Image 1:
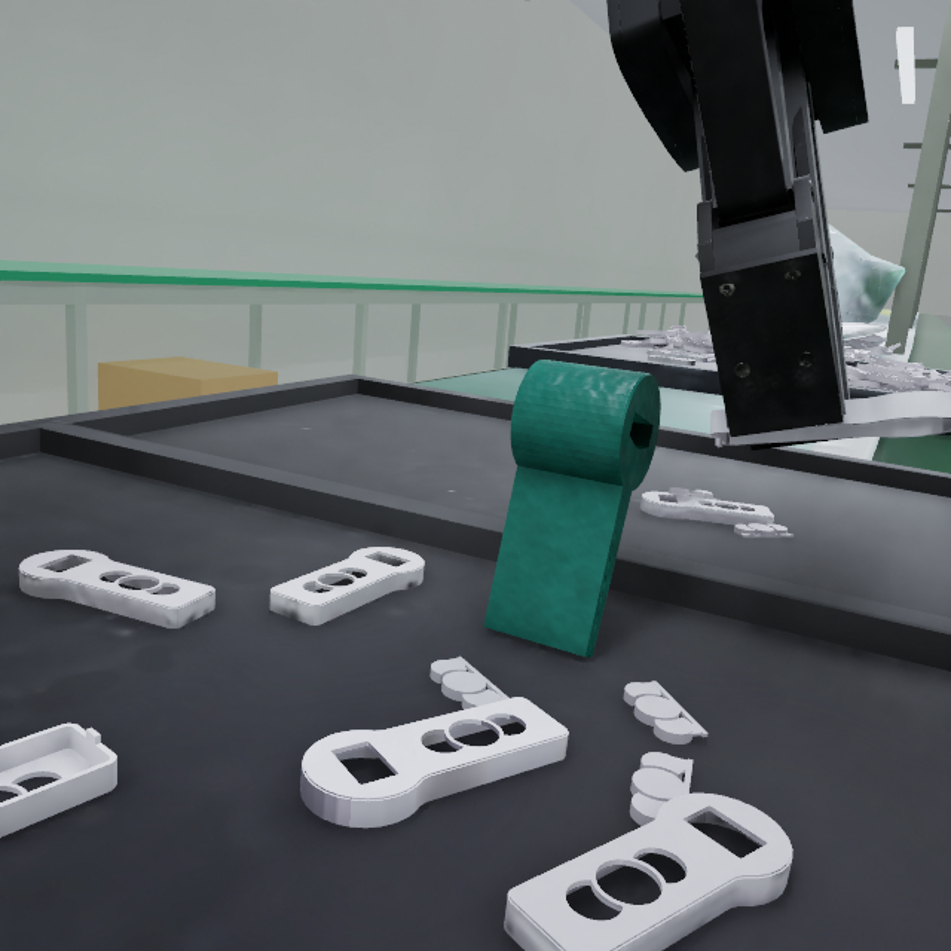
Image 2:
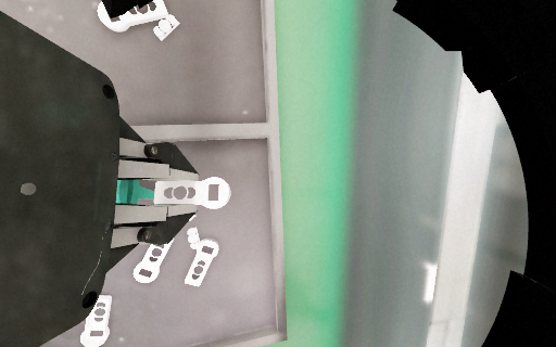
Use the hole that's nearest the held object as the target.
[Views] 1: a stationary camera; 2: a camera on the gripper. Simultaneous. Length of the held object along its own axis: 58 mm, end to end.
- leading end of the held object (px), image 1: (716, 431)
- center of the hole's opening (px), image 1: (641, 433)
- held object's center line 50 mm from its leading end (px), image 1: (928, 417)
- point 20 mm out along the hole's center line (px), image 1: (712, 445)
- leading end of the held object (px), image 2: (157, 193)
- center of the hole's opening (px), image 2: (130, 190)
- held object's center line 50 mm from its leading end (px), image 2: (220, 193)
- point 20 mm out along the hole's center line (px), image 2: (158, 190)
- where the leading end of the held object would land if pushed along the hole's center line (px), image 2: (127, 193)
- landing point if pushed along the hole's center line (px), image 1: (641, 419)
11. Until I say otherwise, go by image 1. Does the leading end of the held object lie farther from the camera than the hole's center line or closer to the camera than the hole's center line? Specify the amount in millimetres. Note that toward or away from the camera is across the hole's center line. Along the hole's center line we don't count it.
closer, 2 mm
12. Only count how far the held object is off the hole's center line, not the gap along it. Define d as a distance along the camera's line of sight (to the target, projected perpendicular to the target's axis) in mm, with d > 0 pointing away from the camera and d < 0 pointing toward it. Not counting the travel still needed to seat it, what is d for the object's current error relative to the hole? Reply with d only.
-2
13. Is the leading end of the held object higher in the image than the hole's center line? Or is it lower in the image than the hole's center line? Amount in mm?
higher, 4 mm
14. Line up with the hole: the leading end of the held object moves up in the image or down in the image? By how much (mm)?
down, 4 mm
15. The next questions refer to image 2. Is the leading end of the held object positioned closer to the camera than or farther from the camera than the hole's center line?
closer
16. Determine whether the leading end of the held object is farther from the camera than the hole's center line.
no
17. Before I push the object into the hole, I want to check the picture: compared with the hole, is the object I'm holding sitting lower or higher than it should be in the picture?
lower
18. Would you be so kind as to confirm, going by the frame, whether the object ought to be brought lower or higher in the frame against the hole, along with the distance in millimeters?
Higher, 2 mm
